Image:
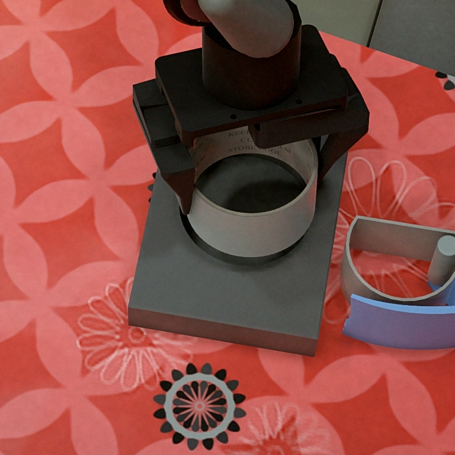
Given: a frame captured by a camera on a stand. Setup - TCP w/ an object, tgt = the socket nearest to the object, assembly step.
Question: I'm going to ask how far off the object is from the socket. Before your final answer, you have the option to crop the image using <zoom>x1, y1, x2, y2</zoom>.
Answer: <zoom>90, 80, 350, 340</zoom>
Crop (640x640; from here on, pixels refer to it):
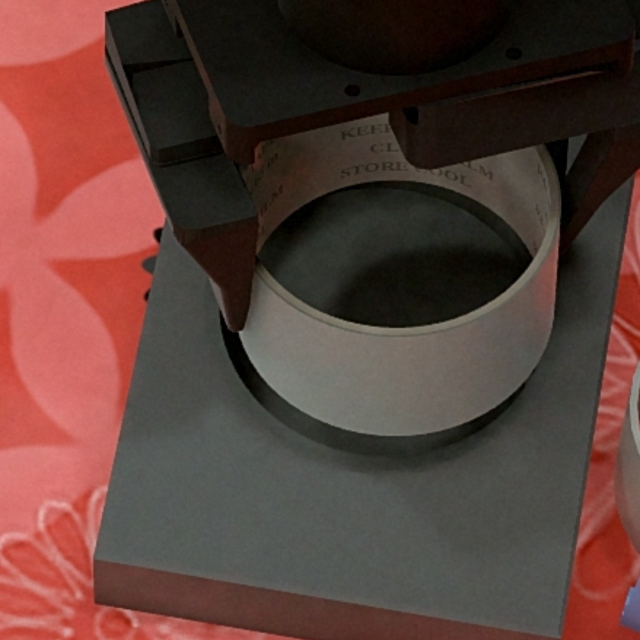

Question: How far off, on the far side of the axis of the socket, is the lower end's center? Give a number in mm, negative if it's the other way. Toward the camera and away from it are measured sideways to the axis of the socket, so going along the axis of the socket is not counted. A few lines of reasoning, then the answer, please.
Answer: Lower end at [394, 301], socket at [383, 307]
Gap along the axis ≈ 15.8 mm
Pushed straight in, it lands at [391, 328]
Its miss has a component of 20.4 px nearer to the camera
Scale that way ≈ 3.41 px/mm
Offset = 20.4 / 3.41 = 6.0 mm
Answer: -6.0

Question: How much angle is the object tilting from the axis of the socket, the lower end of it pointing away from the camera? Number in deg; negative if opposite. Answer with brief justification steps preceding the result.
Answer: Lower end at [394, 301]
30 mm back along its center line: [395, 234]
If it were straight, that would be at [400, 247]
The difference has a component of 12.9 px further from the camera
At about 3.5 px/mm, that's 12.9 / 3.5 = 3.7 mm
Its top leans asin(3.7 / 30) = 7° that way, so its lower end points nearer to the camera
Answer: -7

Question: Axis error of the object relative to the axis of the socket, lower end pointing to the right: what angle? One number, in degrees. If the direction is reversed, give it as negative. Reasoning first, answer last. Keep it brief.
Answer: Lower end at [394, 301]
30 mm back along its center line: [395, 234]
If it were straight, that would be at [400, 247]
The difference has a component of 6.1 px to the left
At about 3.96 px/mm, that's 6.1 / 3.96 = 1.5 mm
Its top leans asin(1.5 / 30) = 3° that way, so its lower end points to the right
Answer: 3

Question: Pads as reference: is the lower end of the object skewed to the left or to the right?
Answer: Right

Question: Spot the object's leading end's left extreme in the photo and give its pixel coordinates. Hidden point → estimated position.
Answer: [235, 289]

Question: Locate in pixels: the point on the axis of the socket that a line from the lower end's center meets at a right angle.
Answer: [386, 279]
